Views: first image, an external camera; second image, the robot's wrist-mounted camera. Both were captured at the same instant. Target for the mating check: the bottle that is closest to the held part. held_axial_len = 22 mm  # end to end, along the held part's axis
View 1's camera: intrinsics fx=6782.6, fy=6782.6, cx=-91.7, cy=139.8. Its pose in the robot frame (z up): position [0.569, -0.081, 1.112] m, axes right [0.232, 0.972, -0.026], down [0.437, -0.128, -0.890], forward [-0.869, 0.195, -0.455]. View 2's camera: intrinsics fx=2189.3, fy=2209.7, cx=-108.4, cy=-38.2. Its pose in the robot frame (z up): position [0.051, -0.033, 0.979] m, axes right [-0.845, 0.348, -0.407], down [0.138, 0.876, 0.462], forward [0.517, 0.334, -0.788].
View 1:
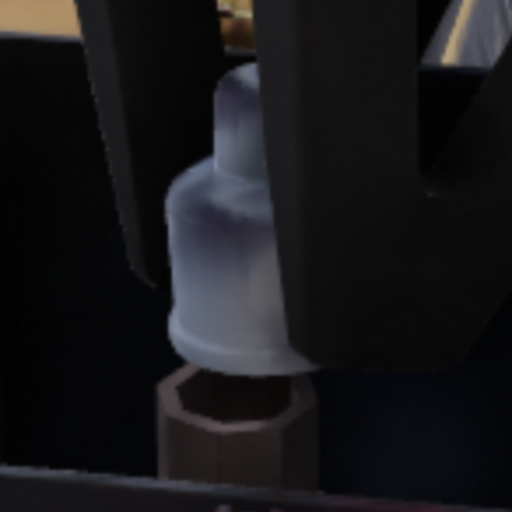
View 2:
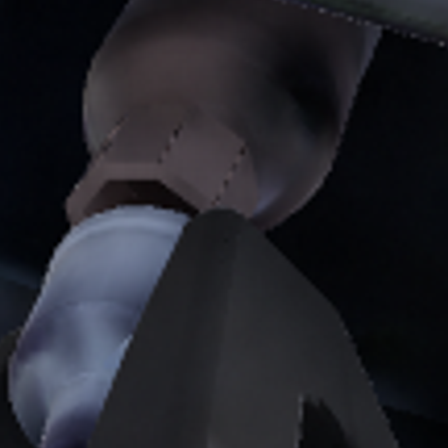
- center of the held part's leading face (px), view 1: (276, 331)
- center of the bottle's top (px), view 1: (237, 393)
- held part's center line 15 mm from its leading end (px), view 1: (263, 156)
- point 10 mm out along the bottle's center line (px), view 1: (236, 281)
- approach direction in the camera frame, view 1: [0.03, 0.89, 0.45]
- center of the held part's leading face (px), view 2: (161, 304)
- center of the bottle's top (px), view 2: (145, 232)
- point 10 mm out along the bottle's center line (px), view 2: (100, 311)
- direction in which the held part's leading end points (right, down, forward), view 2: [0.35, -0.41, 0.84]
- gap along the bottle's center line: 4.2 mm
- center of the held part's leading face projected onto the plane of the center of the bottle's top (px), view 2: (178, 271)
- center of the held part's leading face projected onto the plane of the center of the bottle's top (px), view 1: (276, 378)

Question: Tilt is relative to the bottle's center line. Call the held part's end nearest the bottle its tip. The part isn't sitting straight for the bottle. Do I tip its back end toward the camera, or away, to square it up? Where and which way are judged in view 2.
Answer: Away

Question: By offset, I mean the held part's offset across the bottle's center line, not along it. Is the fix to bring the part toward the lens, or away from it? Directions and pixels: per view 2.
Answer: Toward the lens, 1.7 mm.

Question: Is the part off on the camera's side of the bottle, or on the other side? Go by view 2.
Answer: the other side

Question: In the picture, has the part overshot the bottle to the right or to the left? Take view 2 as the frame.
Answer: It has overshot to the right.

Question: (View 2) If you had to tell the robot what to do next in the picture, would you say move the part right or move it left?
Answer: I'd say move it left.

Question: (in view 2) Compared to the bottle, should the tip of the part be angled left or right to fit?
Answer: Right.

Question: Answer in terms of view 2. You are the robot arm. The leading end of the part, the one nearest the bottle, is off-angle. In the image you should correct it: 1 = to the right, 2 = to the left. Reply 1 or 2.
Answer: 1

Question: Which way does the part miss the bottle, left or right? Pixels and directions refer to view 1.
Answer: right

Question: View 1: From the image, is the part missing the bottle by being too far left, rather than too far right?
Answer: No
